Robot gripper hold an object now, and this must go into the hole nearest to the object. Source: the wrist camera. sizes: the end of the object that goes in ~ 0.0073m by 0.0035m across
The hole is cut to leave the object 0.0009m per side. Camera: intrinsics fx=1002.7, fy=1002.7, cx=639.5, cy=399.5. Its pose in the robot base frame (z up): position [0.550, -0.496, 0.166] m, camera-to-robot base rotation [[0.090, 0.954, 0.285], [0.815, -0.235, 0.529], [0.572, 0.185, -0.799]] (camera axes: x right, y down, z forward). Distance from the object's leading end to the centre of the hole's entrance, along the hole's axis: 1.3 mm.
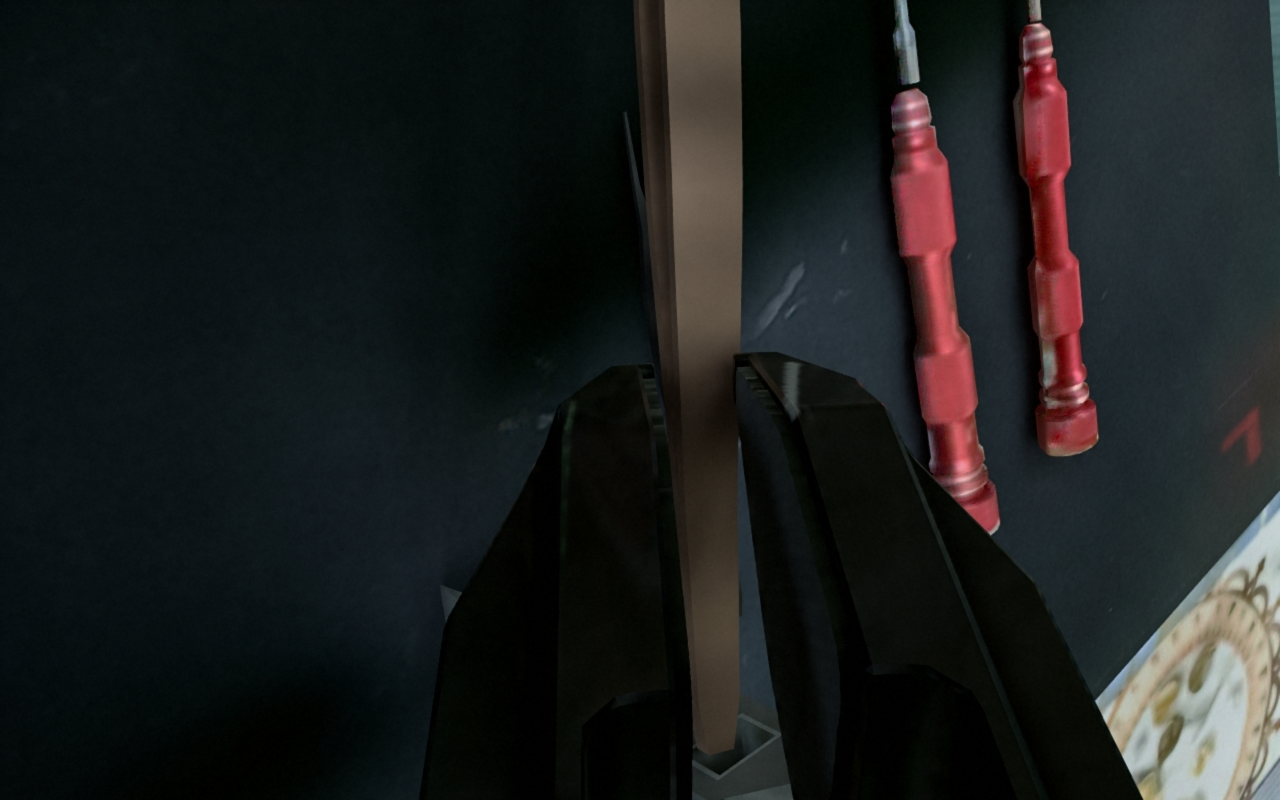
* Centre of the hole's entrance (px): [730, 745]
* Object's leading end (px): [715, 748]
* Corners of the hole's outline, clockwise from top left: [684, 754], [740, 717], [775, 735], [719, 775]
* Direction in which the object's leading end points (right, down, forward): [0.04, 1.00, 0.04]
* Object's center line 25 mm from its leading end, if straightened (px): [698, 537]
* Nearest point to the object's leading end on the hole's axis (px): [729, 735]
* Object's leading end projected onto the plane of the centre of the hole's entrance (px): [716, 758]
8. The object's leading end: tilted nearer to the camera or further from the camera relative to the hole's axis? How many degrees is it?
14° nearer
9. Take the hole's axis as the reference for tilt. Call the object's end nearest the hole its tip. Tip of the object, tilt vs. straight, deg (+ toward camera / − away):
14°
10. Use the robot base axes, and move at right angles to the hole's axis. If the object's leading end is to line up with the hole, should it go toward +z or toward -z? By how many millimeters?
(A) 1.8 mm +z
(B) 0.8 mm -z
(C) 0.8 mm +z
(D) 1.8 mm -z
B
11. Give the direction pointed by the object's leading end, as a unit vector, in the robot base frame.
[0.97, -0.18, 0.18]
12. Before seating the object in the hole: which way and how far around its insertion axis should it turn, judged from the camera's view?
counterclockwise 13°
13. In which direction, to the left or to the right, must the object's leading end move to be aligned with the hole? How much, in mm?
1.7 mm right
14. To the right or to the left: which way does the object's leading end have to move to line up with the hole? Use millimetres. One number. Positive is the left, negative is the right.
-1.7
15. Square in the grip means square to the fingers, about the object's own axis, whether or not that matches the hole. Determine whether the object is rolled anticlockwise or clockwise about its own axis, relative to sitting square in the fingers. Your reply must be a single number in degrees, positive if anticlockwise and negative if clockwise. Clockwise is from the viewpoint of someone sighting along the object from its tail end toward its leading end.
+27
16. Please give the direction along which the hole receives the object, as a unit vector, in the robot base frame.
[1.00, 0.00, 0.00]
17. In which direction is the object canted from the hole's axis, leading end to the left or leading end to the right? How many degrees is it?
2° left
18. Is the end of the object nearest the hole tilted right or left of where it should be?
left
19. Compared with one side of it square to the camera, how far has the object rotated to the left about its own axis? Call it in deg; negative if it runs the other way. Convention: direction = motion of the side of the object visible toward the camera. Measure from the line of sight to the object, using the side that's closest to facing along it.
-31
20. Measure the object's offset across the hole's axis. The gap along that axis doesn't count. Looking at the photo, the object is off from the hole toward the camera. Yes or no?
Yes
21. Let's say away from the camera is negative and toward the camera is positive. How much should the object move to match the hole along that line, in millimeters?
-2.2 mm
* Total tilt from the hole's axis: 15°
